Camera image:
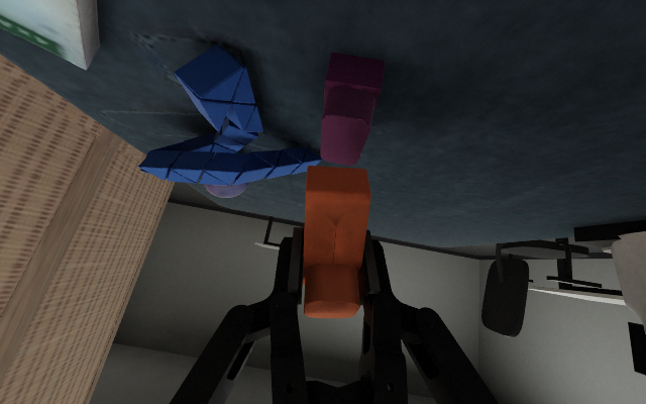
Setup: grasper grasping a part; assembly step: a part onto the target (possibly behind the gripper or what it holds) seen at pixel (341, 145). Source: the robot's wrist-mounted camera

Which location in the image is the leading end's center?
(331, 206)
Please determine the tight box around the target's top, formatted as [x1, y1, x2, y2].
[319, 112, 374, 167]
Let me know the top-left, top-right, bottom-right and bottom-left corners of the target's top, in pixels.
(320, 112), (374, 122), (356, 167), (319, 160)
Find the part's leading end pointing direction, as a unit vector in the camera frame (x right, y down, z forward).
[0.00, -0.76, 0.65]
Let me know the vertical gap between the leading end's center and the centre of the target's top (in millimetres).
41.0 mm
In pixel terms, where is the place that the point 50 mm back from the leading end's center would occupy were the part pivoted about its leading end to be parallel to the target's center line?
(316, 290)
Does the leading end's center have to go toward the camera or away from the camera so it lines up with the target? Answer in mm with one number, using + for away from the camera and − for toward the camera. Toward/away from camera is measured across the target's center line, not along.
-2.0
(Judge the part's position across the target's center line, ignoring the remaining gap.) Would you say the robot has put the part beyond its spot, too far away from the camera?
Yes
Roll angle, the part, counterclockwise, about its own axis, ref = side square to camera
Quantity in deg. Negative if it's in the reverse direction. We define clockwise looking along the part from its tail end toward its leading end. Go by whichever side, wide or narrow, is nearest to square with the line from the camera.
-7
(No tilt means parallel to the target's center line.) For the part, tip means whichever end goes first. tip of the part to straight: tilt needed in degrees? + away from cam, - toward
-26°
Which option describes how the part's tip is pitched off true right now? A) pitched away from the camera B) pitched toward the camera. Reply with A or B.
A
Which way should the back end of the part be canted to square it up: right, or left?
It should be canted left.
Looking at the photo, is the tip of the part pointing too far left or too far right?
It's pointing too far left.
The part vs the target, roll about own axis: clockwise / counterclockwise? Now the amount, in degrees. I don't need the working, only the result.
0°
